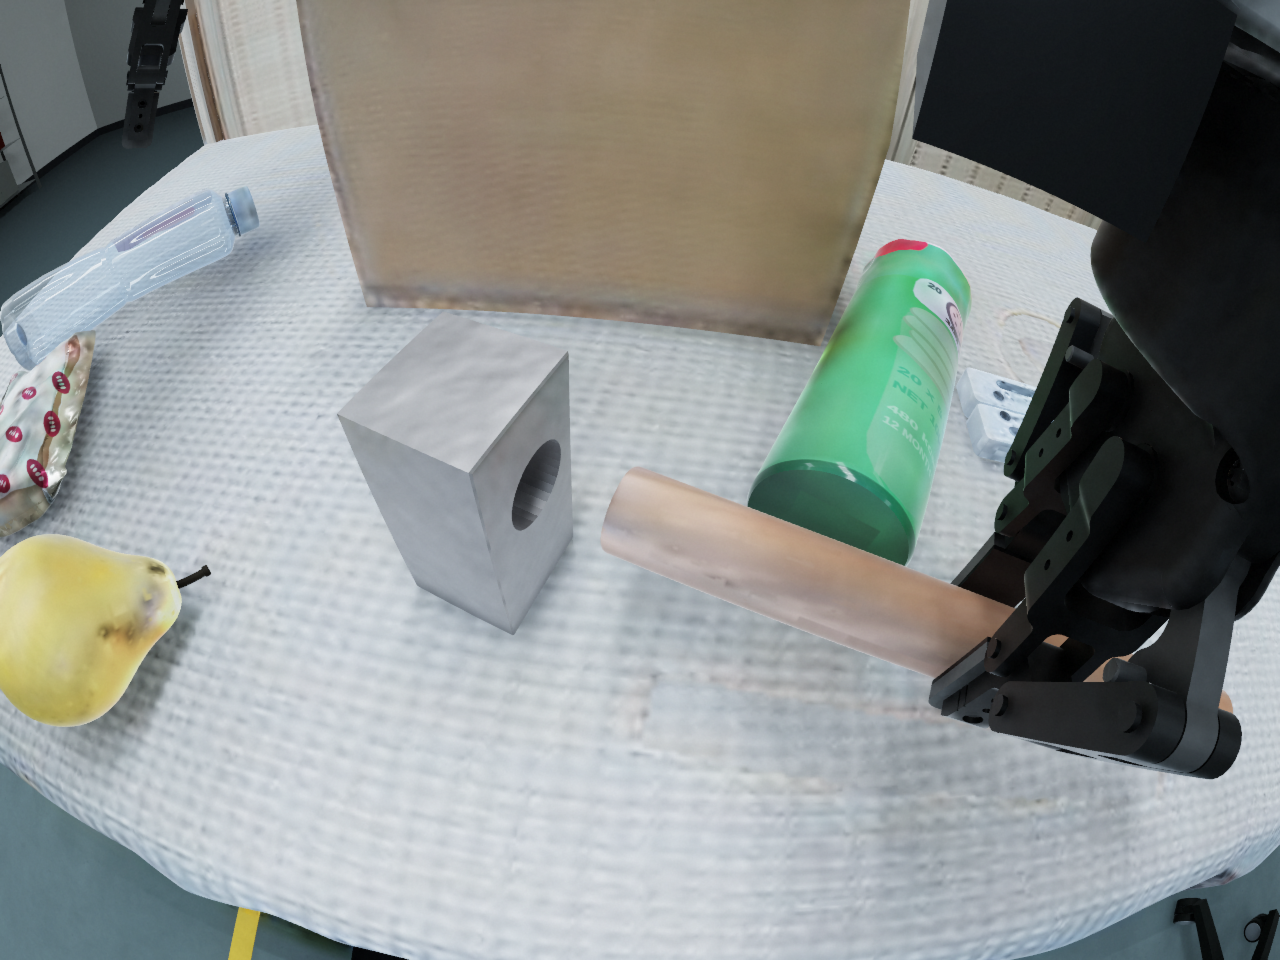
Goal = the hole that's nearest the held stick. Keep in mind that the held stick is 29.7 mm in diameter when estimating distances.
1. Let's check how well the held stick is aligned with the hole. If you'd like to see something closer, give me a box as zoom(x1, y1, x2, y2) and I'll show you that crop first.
zoom(360, 290, 950, 880)
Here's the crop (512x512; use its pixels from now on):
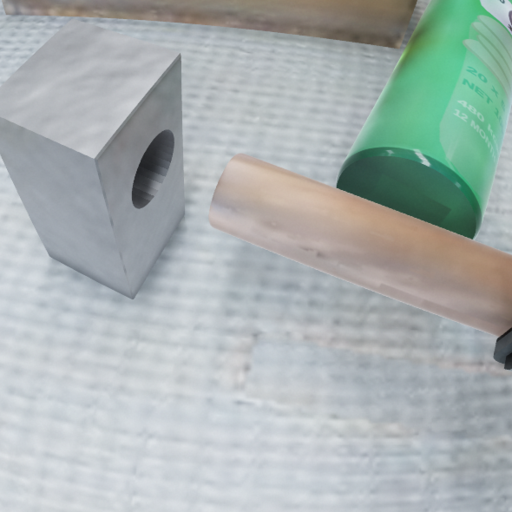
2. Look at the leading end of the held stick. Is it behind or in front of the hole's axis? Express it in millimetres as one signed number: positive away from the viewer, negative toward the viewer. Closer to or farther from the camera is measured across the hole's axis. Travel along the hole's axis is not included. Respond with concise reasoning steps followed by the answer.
Leading end at (224,188), hole at (153,169)
Gap along the axis ≈ 24.1 mm
Pushed straight in, it lands at (166,165)
Its miss has a component of 10.4 px away from the viewer
Scale that way ≈ 0.9 px/mm
Offset = 10.4 / 0.9 = 11.6 mm
Answer: 11.6
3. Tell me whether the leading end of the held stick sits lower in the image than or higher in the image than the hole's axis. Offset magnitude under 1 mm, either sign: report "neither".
higher
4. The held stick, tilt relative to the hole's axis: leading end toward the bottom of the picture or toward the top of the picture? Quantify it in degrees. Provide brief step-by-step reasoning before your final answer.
Leading end at (224,188)
50 mm back along its center line: (352,238)
If it were straight, that would be at (351,239)
The difference has a component of 1.5 px toward the top of the picture
At about 2.81 px/mm, that's 1.5 / 2.81 = 0.5 mm
Its tail end leans asin(0.5 / 50) = 1° that way, so its leading end points toward the bottom of the picture
Answer: 1 degree down
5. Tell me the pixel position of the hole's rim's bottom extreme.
(137,209)
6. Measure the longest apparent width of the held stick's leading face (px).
79
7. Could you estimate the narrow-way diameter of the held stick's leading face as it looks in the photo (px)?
18
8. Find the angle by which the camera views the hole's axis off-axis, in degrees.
70
